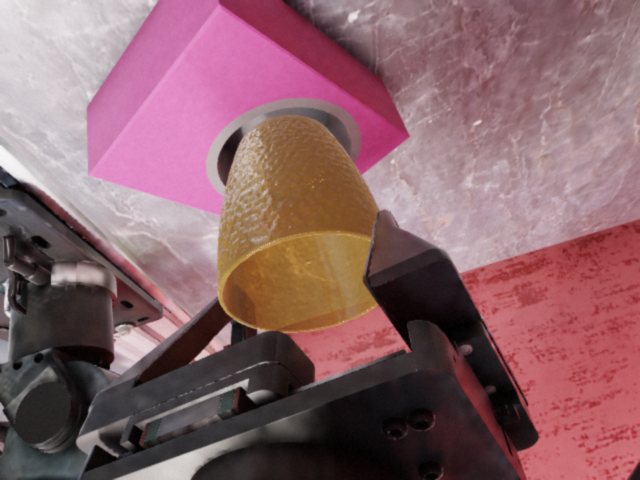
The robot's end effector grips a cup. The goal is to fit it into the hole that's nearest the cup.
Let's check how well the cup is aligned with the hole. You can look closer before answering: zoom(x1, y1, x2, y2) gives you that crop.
zoom(90, 30, 420, 360)
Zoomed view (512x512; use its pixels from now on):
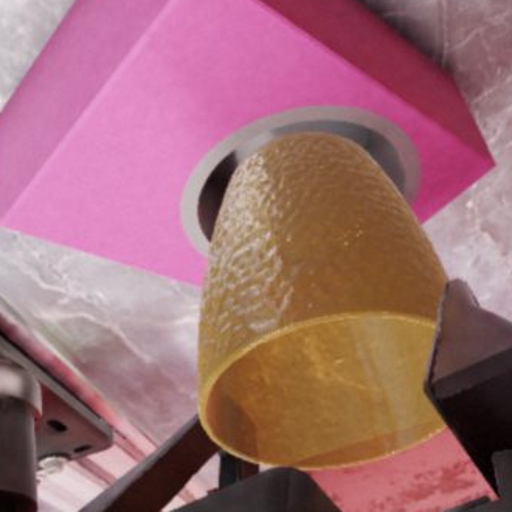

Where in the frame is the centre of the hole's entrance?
(304, 202)

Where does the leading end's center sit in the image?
(305, 193)

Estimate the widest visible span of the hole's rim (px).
213 px

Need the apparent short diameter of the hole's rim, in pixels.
140 px

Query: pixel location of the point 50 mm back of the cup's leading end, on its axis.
(327, 313)

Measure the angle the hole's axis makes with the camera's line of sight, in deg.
50°

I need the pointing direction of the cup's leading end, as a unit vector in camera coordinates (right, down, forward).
[-0.16, -0.78, 0.60]

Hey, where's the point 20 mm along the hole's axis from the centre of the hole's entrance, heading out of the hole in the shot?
(318, 248)

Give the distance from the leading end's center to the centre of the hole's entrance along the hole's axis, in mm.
4 mm

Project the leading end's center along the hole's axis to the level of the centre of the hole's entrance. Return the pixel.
(302, 185)

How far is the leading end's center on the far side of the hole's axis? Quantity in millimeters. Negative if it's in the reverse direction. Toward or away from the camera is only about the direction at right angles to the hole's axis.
-8

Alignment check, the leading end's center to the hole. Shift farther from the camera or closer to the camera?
farther

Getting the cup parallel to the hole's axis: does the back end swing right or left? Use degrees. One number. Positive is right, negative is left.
+5

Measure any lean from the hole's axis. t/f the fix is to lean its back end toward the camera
false
